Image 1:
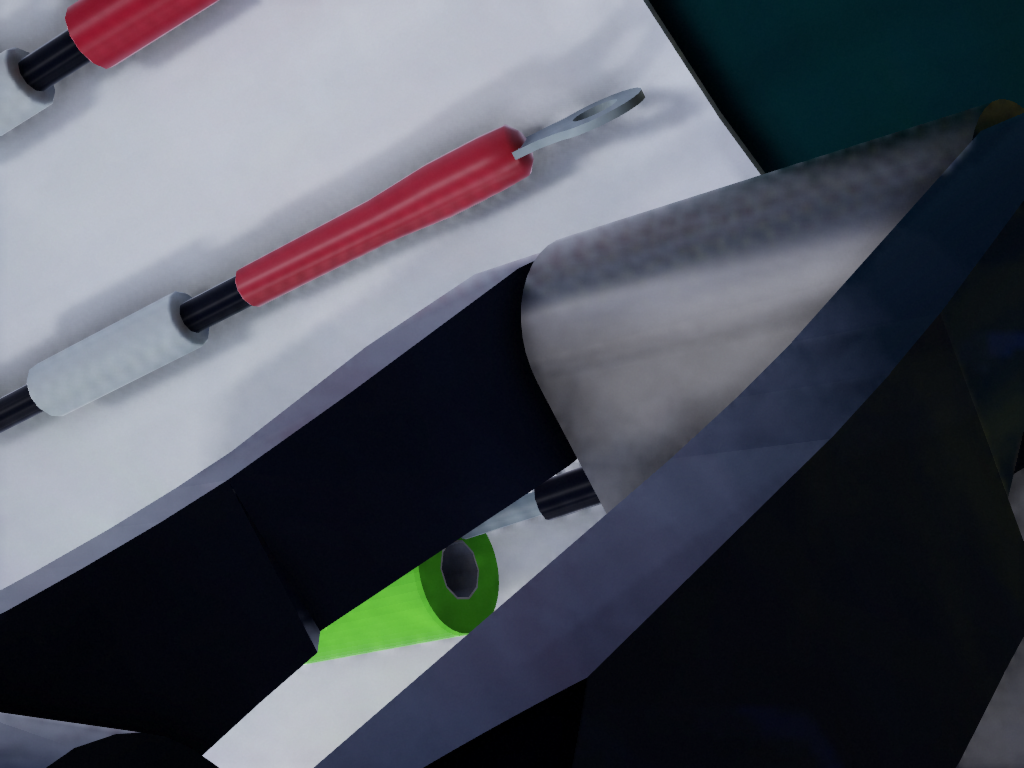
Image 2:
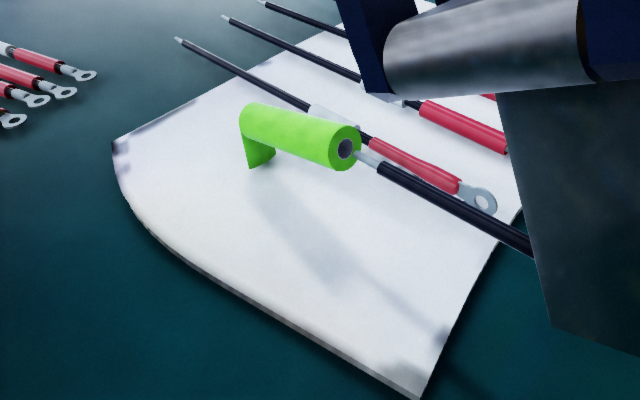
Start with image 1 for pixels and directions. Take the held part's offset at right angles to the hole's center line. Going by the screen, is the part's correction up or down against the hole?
The correction is down on the screen.

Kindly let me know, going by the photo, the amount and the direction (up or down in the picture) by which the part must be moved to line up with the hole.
Down, 4.1 mm

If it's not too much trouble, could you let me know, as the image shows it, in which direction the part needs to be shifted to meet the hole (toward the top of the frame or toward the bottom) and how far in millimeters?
Toward the bottom of the frame, 4.1 mm

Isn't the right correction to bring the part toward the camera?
Yes

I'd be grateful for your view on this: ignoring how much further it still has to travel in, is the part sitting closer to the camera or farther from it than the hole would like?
farther

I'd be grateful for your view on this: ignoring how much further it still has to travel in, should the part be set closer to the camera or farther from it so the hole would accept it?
closer

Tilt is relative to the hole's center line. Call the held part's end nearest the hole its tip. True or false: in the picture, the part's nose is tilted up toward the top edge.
False

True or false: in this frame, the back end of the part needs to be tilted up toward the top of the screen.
False

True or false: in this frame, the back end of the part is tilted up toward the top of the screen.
True

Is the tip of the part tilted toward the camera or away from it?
toward

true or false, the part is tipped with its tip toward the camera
true

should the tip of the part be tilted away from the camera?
yes
